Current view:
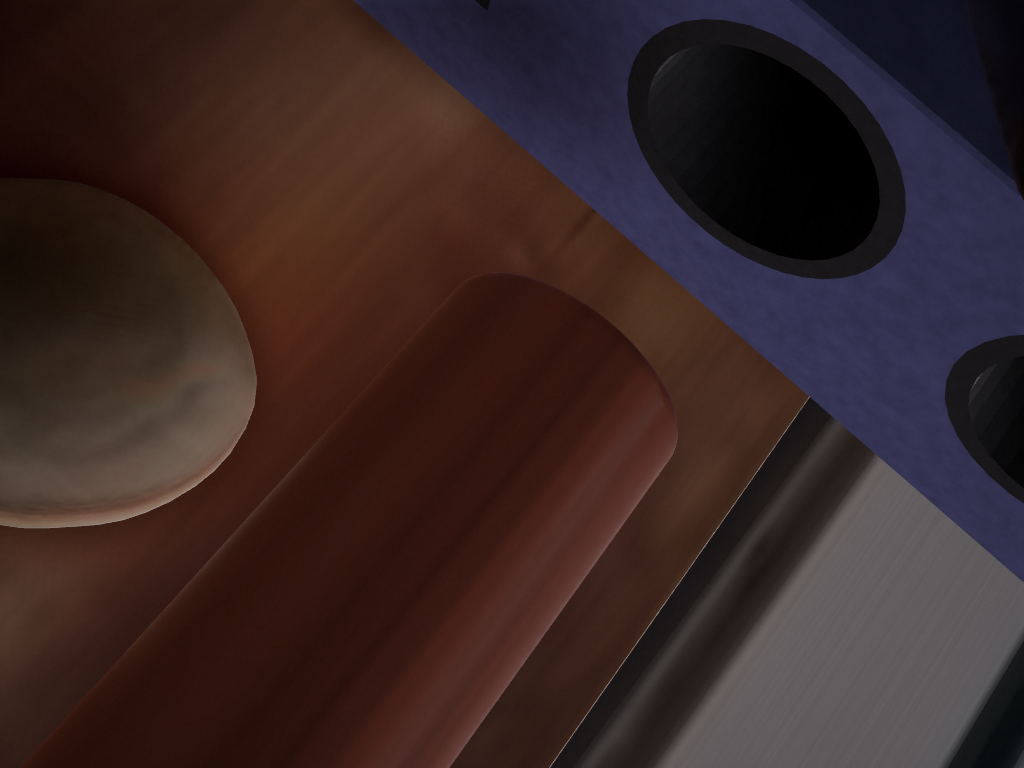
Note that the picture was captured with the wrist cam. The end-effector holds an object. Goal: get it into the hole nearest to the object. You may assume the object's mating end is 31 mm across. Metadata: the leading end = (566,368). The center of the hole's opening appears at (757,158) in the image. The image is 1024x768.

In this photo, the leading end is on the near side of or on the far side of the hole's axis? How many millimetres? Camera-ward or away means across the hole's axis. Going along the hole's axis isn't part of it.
far side, 7 mm
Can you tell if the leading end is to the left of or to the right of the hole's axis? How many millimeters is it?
left, 1 mm
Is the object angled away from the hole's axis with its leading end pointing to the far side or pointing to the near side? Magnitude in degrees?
far side, 4.7°
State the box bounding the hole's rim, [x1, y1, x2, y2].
[648, 43, 879, 259]
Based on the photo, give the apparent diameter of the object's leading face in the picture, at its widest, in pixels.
269 px
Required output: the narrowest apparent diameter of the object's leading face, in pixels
126 px
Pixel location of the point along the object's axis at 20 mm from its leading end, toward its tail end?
(463,496)
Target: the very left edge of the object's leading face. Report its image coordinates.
(462,283)
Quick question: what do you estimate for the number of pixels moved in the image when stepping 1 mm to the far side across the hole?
5.2
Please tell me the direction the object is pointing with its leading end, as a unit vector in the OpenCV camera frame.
[0.58, -0.70, 0.43]
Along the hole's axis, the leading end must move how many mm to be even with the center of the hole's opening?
34 mm
